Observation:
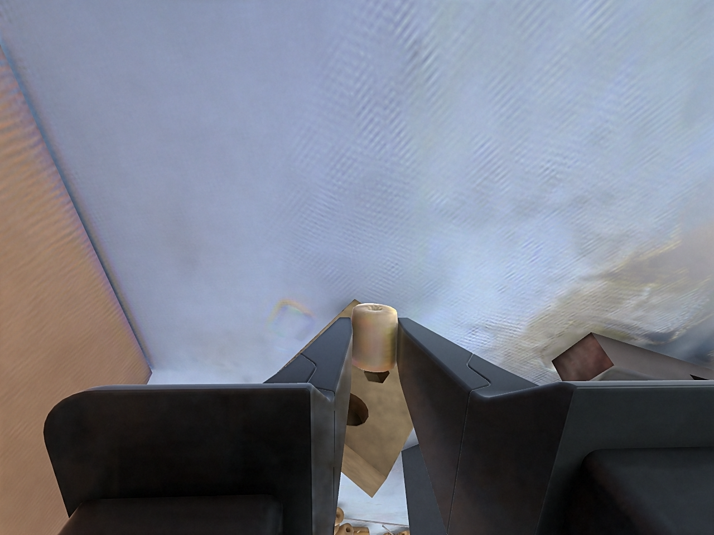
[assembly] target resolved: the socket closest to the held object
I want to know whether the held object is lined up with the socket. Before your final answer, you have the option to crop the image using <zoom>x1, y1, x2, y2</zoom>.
<zoom>260, 270, 460, 470</zoom>
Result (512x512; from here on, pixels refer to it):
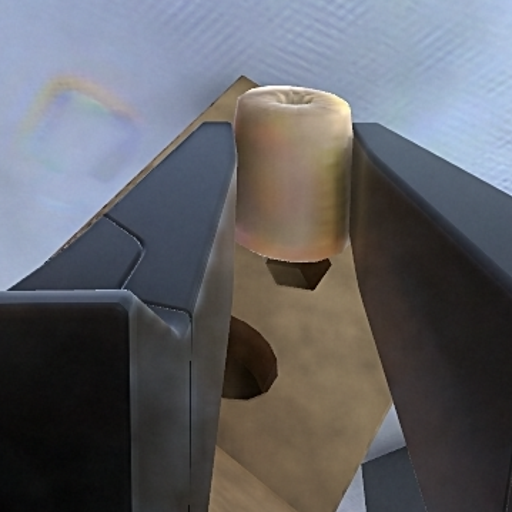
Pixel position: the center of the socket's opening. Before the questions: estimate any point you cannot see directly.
[224, 354]
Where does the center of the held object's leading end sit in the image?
[287, 237]
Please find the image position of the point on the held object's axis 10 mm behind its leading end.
[290, 168]
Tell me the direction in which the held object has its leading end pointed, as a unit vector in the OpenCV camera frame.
[-0.03, 0.97, 0.26]
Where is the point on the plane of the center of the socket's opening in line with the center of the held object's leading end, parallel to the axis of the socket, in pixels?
[240, 354]
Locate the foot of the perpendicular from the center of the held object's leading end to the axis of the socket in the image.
[268, 235]
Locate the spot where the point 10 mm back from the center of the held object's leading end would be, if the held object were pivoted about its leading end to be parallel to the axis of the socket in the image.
[305, 192]
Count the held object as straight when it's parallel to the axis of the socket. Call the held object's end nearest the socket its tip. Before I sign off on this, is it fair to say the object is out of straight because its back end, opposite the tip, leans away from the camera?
Yes
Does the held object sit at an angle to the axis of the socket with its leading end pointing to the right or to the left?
Right
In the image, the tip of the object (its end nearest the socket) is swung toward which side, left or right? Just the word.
right
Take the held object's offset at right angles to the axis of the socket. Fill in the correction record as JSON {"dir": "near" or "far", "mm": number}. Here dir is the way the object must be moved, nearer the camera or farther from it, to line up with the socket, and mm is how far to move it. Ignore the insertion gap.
{"dir": "near", "mm": 1.0}
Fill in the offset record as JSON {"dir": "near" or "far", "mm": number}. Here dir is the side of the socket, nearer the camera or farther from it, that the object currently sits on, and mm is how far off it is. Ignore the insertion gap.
{"dir": "far", "mm": 1.0}
